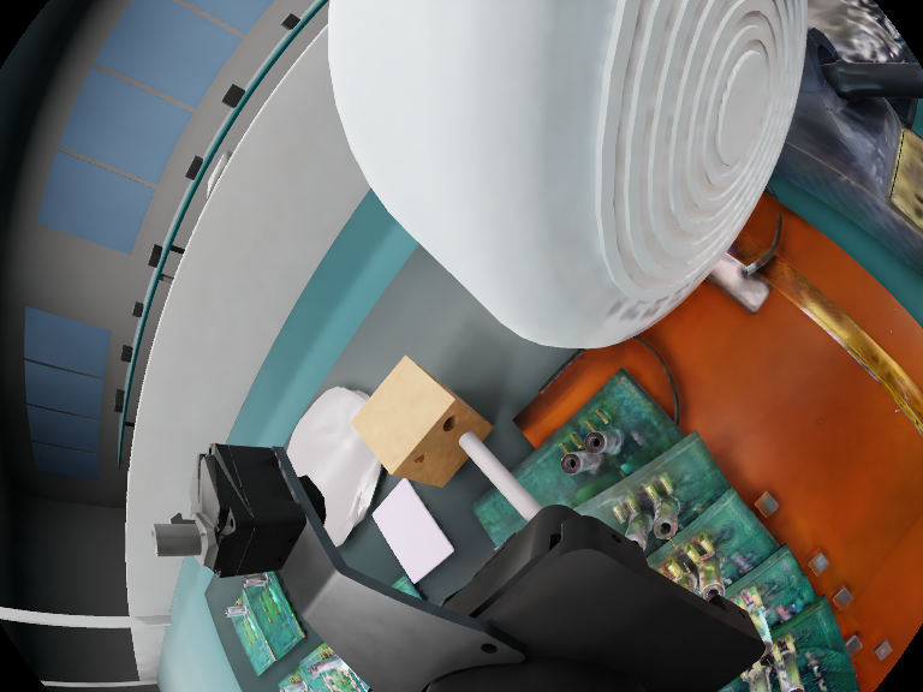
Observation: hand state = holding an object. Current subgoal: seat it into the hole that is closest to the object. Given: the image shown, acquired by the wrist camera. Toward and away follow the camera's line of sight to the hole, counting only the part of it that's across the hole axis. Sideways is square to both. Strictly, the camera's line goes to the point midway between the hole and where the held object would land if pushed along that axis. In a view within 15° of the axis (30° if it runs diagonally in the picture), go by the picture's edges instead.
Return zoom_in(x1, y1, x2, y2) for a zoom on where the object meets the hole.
zoom_in(400, 370, 530, 500)
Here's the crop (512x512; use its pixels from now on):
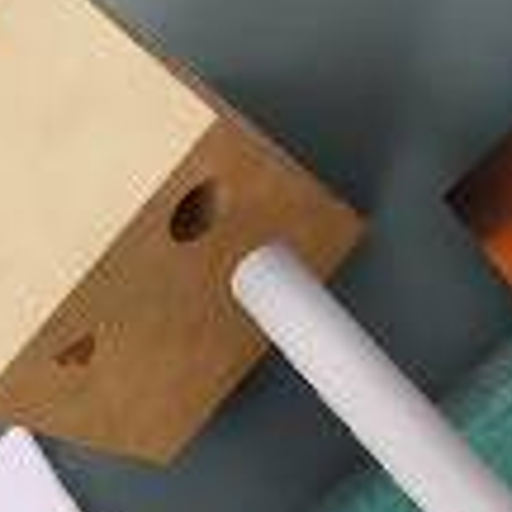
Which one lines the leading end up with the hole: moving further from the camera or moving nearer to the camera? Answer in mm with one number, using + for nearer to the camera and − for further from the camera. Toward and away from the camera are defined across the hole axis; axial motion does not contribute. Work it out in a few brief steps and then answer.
Leading end at [257, 267], hole at [200, 210]
Gap along the axis ≈ 8.3 mm
Pushed straight in, it lands at [220, 232]
Its miss has a component of 29.6 px further from the camera
Scale that way ≈ 3.55 px/mm
Offset = 29.6 / 3.55 = 8.3 mm
=> +8.3
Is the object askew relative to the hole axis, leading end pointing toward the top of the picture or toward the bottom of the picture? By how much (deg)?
Up, 5°
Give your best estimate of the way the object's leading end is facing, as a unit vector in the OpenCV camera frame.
[-0.56, -0.51, 0.64]
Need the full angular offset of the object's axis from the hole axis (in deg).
6°
